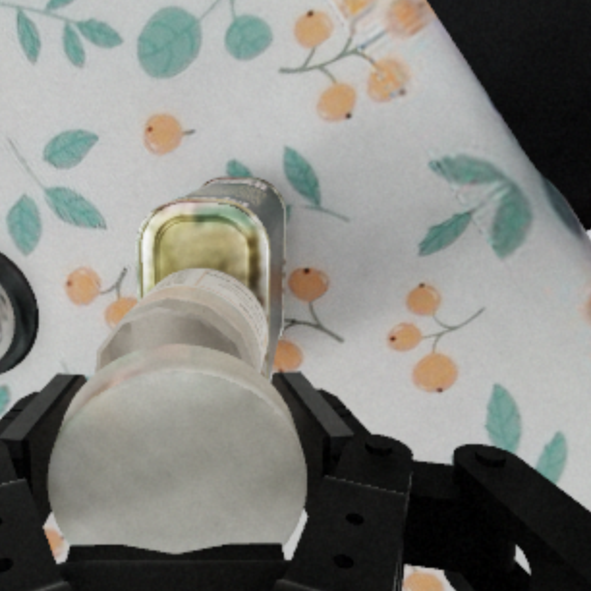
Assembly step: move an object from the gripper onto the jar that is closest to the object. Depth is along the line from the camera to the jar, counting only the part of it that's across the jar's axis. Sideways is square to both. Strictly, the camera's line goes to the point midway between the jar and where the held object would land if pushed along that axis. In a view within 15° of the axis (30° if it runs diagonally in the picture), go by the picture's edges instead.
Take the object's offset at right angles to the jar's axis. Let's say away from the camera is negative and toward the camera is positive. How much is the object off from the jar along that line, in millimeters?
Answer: +6.6 mm
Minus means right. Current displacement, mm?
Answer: -10.0 mm
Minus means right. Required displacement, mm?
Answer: 10.0 mm
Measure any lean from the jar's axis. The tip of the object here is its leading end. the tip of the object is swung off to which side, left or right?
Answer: left
